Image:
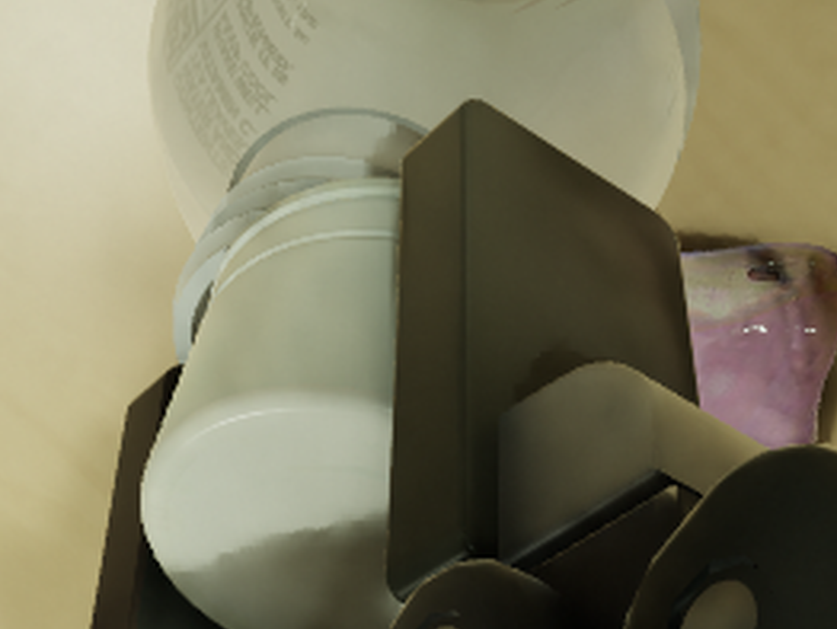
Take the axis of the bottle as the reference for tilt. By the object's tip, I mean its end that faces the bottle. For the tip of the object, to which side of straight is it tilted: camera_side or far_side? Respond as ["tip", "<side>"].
["tip", "camera_side"]

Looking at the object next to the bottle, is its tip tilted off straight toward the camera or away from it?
Its tip is tilted off toward the camera.

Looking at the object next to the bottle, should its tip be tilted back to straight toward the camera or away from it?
Its tip should be tilted back away from the camera.

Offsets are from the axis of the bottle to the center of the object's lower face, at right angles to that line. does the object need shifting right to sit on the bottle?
no

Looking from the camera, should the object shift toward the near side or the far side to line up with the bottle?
Far side

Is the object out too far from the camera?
No

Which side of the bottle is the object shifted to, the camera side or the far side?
The camera side, 8.7 mm.
